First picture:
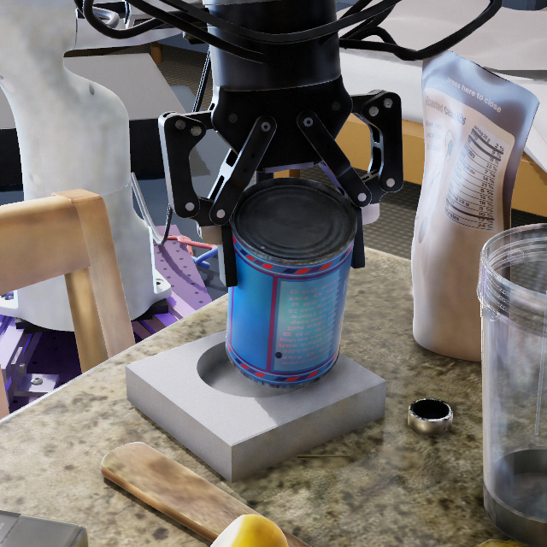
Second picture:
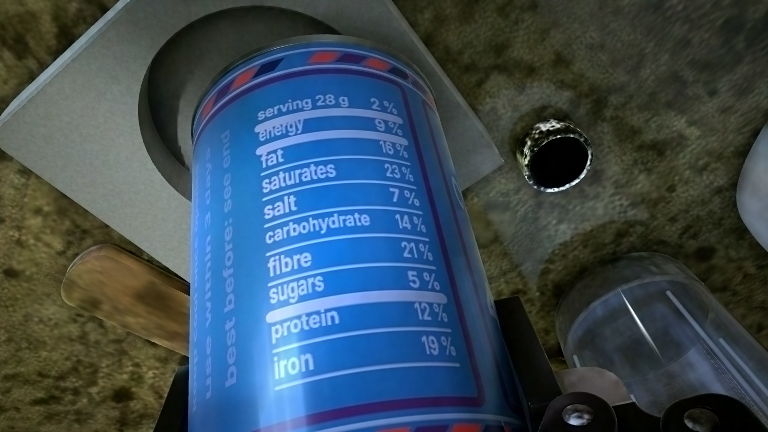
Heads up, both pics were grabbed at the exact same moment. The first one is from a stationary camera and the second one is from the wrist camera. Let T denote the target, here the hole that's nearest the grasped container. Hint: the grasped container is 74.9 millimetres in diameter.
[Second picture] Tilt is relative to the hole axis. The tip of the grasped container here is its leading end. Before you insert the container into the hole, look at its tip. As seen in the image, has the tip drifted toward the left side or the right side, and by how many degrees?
The left side, 4 degrees
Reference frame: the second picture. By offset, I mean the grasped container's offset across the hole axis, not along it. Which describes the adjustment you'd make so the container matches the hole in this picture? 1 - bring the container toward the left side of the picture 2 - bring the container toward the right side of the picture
1
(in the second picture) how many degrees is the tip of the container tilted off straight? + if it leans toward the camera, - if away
+19°
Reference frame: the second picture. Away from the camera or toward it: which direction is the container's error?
Toward the camera.
